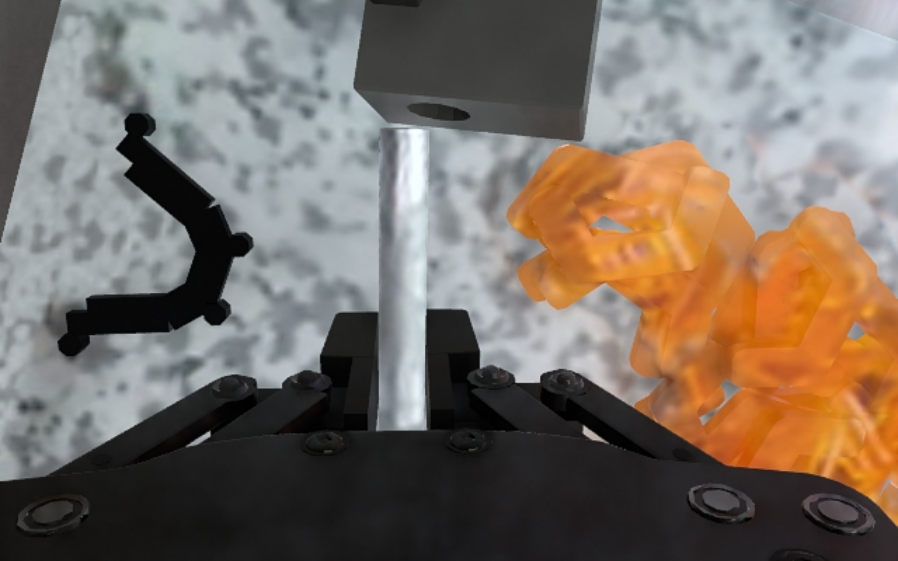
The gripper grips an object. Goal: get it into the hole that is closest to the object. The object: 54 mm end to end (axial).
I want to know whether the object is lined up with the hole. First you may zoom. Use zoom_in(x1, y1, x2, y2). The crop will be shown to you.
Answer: zoom_in(270, 20, 590, 340)
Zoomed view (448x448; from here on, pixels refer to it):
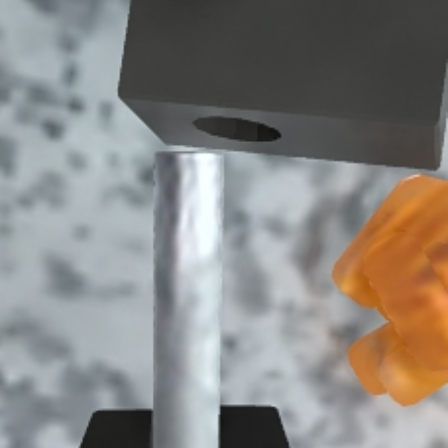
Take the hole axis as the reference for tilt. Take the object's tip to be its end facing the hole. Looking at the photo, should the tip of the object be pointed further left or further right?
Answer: It should be pointed further right.
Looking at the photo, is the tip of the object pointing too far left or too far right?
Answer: It's pointing too far left.
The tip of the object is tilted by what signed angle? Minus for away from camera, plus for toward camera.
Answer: +15.3°
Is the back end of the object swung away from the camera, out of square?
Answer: Yes
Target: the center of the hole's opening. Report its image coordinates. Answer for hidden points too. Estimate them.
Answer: x=236, y=129
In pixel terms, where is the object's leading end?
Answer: x=189, y=153
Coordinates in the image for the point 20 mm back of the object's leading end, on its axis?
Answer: x=187, y=325
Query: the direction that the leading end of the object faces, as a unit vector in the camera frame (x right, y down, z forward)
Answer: [0.03, -0.97, -0.24]
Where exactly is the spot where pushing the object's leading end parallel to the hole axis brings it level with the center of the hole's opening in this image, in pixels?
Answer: x=193, y=123
